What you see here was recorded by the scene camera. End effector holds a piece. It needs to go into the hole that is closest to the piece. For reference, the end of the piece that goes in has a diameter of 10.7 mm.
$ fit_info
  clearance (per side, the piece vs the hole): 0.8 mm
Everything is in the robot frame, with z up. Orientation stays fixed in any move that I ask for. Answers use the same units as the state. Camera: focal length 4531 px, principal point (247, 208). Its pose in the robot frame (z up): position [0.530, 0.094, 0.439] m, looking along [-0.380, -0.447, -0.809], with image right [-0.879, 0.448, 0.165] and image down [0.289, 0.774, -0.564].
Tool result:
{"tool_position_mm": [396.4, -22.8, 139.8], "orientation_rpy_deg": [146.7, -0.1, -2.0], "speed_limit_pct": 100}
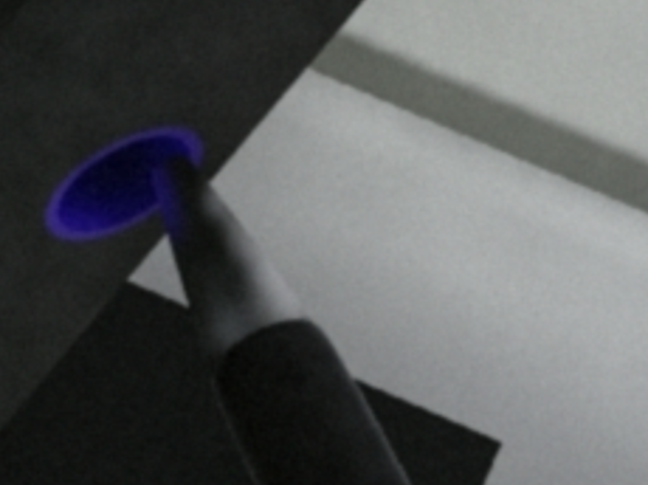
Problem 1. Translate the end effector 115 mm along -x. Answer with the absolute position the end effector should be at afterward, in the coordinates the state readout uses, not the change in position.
[281.4, -22.8, 139.8]
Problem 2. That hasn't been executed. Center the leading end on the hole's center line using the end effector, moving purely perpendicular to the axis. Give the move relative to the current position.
[1.9, 0.0, -5.2]
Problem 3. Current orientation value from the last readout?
[146.7, -0.1, -2.0]
